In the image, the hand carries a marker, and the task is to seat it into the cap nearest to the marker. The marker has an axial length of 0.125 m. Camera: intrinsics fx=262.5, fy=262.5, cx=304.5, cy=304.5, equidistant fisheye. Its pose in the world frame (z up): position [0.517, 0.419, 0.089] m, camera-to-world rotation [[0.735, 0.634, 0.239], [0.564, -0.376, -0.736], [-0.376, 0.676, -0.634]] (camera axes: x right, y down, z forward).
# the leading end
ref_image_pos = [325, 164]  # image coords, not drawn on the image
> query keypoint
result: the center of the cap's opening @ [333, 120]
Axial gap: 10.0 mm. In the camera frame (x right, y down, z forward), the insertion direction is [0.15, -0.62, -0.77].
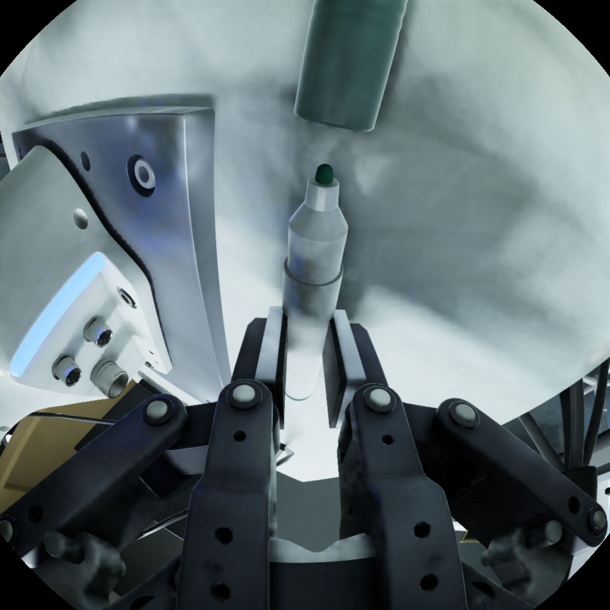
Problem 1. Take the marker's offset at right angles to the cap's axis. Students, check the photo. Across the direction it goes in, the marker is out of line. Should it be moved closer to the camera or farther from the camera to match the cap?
Farther
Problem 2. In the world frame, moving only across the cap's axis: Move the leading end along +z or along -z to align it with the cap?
-z
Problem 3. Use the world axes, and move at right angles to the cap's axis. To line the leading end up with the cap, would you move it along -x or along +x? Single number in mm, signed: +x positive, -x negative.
-0.9
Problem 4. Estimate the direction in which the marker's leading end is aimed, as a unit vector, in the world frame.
[-0.54, 0.84, 0.03]
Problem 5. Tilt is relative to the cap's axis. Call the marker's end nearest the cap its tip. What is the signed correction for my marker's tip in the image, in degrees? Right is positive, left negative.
4.9°
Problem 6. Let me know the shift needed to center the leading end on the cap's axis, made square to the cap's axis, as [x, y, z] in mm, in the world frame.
[-0.9, -0.5, -2.6]
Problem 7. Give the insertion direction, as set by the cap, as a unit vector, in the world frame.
[-0.47, 0.88, 0.01]
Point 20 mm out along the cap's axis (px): [317, 197]
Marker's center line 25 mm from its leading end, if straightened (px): [307, 250]
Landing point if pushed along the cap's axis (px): [335, 122]
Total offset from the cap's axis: 2.8 mm
